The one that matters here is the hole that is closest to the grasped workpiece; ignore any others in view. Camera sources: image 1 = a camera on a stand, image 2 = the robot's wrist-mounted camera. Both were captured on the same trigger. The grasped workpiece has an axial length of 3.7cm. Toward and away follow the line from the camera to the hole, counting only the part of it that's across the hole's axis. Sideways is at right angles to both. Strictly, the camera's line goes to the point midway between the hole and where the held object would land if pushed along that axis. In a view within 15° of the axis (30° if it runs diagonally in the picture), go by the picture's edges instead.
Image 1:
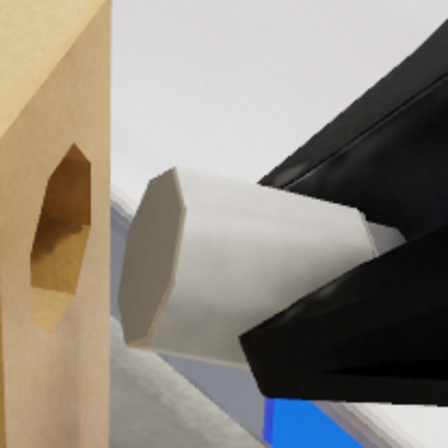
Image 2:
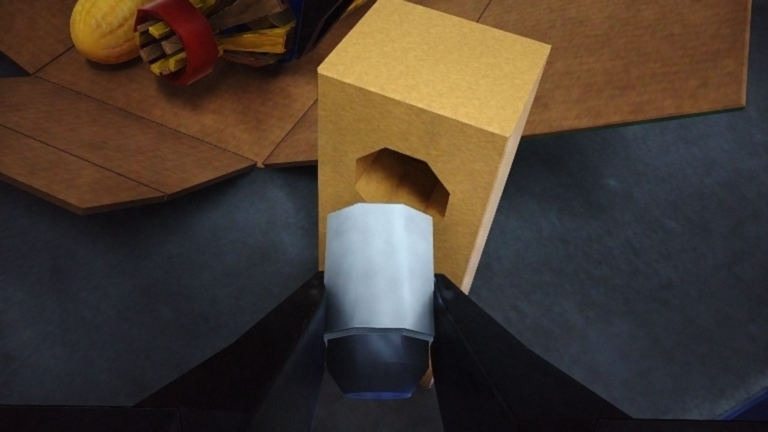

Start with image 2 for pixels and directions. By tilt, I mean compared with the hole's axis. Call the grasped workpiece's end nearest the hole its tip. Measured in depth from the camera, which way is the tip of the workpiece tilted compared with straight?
Toward the camera
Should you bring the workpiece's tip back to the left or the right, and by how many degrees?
The right, 27.5°
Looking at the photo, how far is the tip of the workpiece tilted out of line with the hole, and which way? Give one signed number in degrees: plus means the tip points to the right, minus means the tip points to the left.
-27.5°
